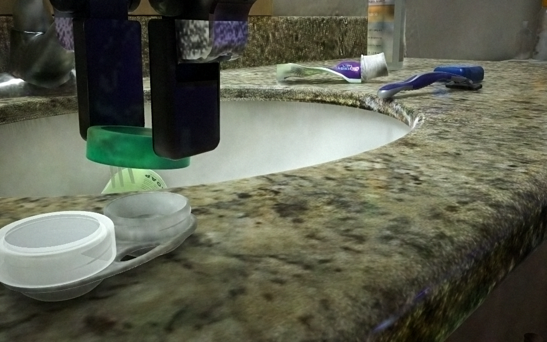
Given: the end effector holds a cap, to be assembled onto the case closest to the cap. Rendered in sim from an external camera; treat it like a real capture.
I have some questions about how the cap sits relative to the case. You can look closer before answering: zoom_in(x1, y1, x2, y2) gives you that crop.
zoom_in(50, 100, 220, 270)
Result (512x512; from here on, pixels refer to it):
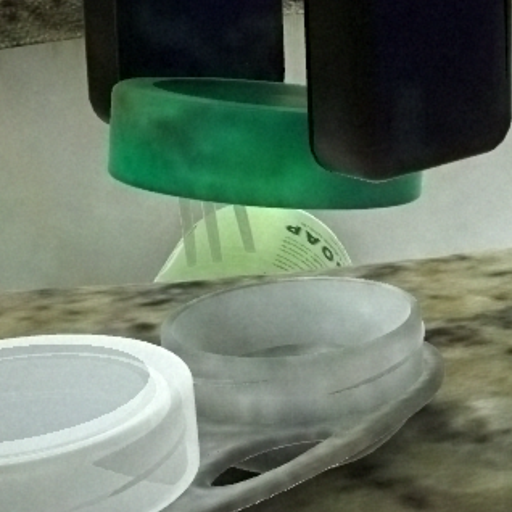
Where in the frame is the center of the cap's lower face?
(268, 183)
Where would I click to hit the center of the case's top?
(292, 315)
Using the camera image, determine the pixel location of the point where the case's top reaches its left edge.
(158, 327)
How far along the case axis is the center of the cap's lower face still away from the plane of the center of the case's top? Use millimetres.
15.0 mm
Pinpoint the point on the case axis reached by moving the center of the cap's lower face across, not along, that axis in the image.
(282, 177)
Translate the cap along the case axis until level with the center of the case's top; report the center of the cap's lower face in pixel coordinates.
(279, 322)
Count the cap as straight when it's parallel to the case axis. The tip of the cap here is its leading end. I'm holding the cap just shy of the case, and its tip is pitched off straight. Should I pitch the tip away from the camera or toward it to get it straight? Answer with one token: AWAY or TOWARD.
AWAY
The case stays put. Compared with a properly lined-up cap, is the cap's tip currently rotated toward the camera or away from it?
The tip is rotated 5° toward the camera.
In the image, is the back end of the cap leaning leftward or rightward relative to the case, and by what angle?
Rightward, 9°
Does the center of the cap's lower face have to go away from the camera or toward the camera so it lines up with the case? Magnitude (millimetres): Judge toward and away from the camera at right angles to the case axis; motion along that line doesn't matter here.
away, 2.0 mm
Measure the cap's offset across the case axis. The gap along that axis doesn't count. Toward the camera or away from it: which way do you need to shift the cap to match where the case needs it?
Away
